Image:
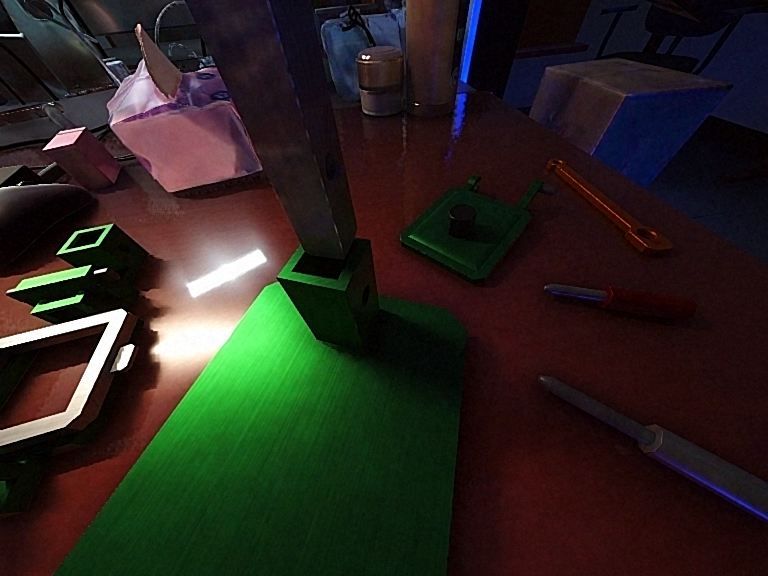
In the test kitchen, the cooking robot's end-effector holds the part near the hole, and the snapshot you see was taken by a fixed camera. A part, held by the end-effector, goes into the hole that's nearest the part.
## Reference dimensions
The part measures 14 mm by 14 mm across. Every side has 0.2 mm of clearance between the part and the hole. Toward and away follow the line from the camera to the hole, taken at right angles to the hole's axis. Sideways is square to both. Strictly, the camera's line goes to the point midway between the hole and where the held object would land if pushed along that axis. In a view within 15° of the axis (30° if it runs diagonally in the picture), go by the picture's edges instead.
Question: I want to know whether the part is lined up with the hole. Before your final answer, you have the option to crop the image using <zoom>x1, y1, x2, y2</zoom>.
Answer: <zoom>230, 70, 480, 320</zoom>
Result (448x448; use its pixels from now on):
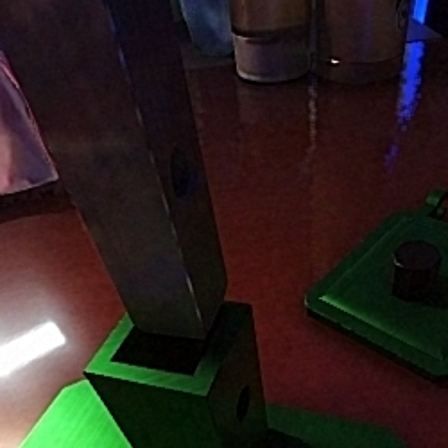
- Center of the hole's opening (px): [171, 336]
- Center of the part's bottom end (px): [185, 314]
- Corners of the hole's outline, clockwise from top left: [152, 302], [224, 314], [193, 374], [114, 359]
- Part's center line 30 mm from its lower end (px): [130, 148]
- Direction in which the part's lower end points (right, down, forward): [0.08, 0.60, 0.80]
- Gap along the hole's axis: 1.3 mm
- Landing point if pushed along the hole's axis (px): [187, 319]
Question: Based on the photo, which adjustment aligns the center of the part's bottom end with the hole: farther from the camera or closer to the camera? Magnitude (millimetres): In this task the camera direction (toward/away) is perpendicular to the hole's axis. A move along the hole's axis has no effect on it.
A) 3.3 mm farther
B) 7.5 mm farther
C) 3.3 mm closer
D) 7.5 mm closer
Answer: C
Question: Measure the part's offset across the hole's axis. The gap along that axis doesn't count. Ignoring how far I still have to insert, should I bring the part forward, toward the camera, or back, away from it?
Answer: I should bring it forward.
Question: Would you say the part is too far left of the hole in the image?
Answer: No
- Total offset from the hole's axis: 5.1 mm
